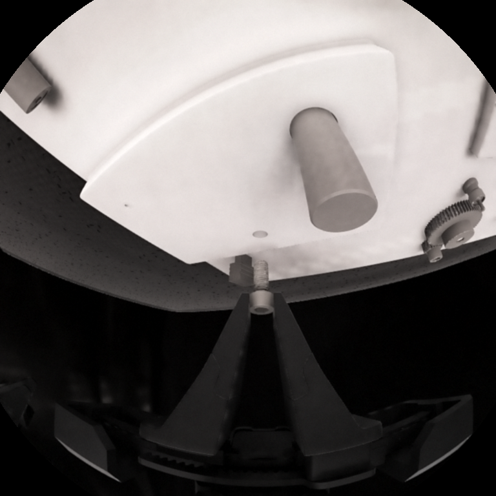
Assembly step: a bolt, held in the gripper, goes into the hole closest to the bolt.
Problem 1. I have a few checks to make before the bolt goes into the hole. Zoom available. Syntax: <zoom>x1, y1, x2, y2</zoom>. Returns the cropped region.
<zoom>210, 200, 330, 320</zoom>
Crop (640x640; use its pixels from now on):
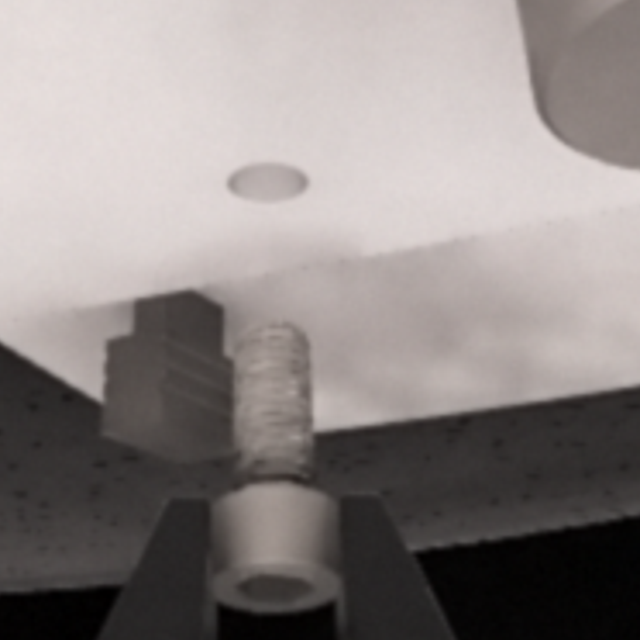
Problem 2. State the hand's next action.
Tilt the bolt's rear end 13° away from the camera, pivoting on its leading end. Move the bolt 2.2 mm toward the camera. Then guide it straight in.
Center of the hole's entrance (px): (268, 184)
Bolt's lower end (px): (271, 341)
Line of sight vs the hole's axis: 60°
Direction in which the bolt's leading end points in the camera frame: [0.02, -0.77, 0.64]
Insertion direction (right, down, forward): [0.02, -0.90, 0.44]
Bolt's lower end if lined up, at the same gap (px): (269, 334)
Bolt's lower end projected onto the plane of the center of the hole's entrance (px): (270, 194)
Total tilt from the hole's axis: 13°
